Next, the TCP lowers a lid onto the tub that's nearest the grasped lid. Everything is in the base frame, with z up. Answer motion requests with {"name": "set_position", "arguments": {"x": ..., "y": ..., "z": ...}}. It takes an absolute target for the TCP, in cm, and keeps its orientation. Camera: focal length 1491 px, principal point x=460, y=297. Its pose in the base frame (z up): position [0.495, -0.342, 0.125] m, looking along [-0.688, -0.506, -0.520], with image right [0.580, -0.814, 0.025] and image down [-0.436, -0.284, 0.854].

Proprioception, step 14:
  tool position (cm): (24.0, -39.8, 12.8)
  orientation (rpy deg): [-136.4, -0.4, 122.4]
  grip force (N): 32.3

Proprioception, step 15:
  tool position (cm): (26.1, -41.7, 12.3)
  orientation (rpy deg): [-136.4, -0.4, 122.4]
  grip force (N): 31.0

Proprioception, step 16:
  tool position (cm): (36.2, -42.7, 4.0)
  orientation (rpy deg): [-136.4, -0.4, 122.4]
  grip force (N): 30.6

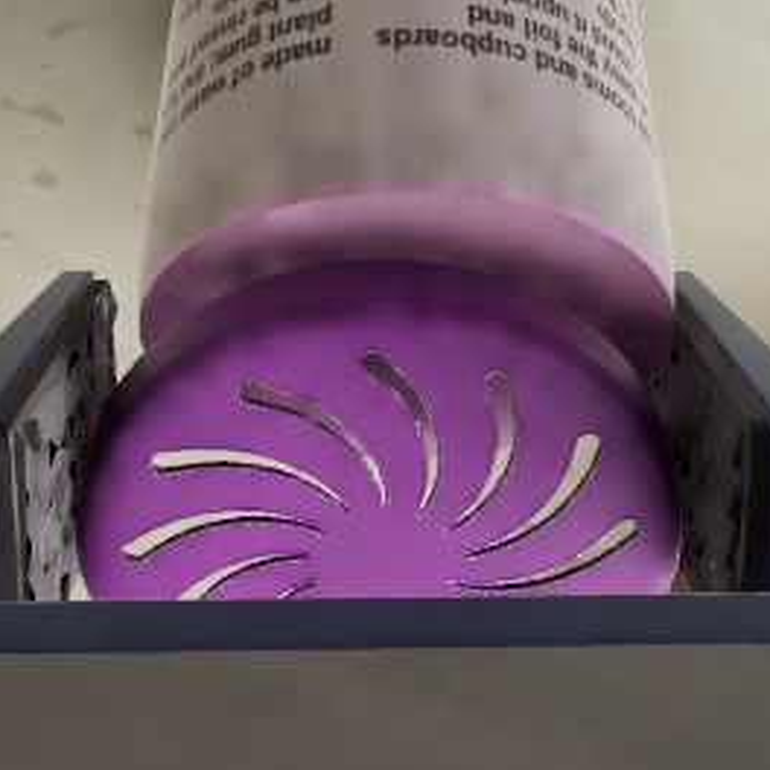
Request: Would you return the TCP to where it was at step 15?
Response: {"name": "set_position", "arguments": {"x": 26.1, "y": -41.7, "z": 12.3}}

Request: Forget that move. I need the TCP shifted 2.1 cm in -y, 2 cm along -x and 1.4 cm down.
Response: {"name": "set_position", "arguments": {"x": 34.2, "y": -44.8, "z": 2.6}}

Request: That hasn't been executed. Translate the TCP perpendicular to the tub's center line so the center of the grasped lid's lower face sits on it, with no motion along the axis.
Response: {"name": "set_position", "arguments": {"x": 37.1, "y": -42.4, "z": 4.0}}
